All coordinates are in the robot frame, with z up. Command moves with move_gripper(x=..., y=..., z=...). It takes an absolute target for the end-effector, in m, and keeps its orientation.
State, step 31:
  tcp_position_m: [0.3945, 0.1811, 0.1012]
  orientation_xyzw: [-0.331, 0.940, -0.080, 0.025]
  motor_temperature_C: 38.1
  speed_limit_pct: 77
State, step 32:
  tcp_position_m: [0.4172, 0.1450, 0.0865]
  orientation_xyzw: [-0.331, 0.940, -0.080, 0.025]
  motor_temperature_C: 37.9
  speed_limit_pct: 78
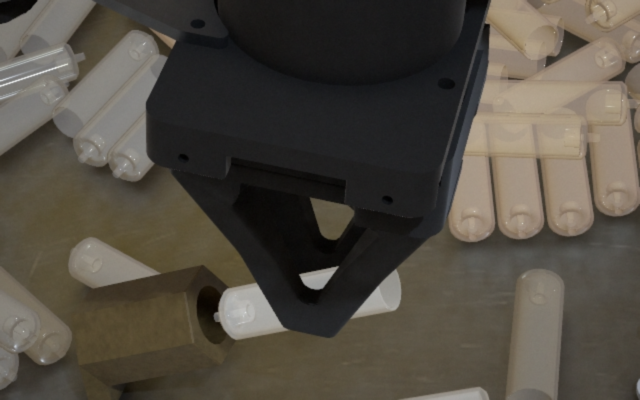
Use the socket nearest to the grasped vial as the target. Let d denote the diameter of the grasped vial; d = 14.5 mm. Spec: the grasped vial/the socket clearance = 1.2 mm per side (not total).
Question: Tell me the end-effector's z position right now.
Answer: 0.0865
